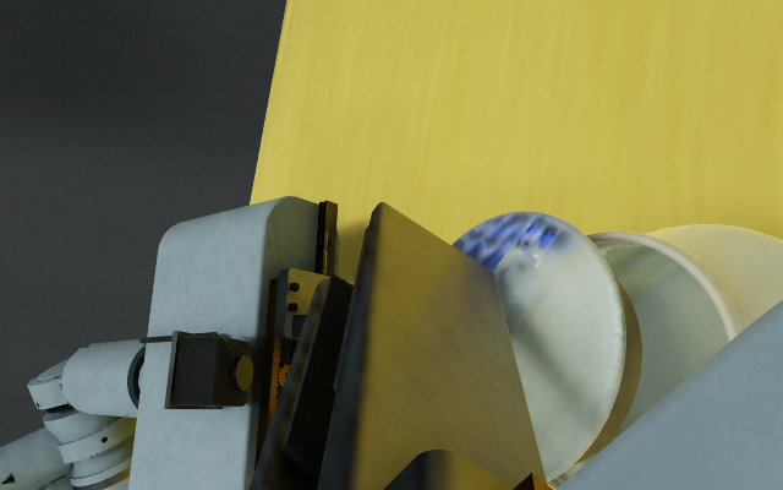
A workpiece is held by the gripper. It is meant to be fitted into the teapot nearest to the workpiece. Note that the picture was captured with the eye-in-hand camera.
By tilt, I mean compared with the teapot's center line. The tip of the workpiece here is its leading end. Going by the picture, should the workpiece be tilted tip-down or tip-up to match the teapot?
tip-up

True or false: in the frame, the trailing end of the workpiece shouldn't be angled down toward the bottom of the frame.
False

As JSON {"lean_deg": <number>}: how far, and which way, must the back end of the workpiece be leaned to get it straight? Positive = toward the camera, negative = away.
{"lean_deg": 2.2}

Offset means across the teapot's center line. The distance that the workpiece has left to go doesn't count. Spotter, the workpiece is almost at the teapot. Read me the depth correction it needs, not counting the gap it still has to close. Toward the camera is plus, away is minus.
+13.2 mm

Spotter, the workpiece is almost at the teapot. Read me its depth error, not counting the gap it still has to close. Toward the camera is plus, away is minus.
-13.2 mm
